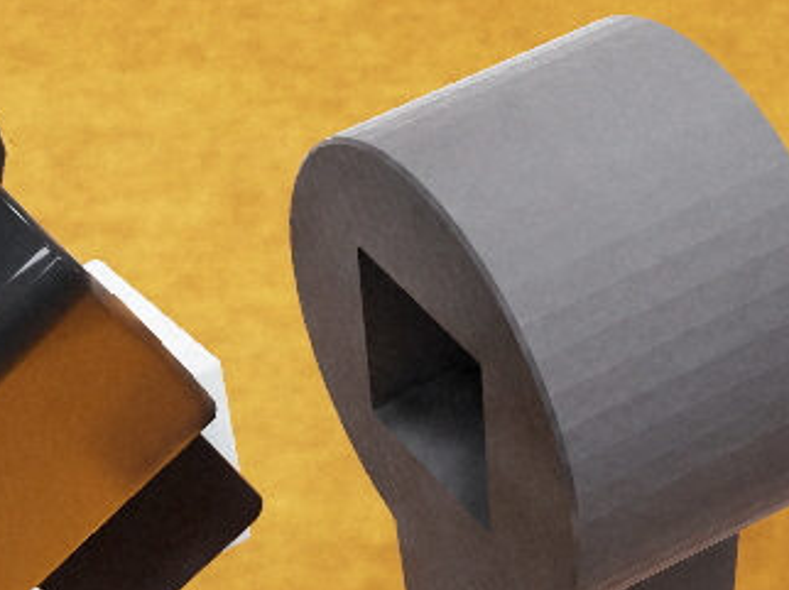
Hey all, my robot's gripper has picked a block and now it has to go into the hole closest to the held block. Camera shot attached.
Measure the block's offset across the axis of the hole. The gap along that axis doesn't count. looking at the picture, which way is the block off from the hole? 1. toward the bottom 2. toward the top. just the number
2

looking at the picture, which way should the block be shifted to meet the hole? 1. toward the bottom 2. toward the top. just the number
1

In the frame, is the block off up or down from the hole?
up

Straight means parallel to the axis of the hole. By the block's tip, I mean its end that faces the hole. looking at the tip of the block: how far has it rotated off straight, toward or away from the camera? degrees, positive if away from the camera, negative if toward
+3°

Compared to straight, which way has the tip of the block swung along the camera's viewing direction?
Away from the camera

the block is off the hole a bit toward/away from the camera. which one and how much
toward, 2.2 mm

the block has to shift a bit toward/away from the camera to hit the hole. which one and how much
away, 2.2 mm

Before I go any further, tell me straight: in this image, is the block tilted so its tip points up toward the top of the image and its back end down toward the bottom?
Yes

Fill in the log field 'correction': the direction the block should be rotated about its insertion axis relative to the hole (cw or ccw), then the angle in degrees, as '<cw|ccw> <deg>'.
cw 3
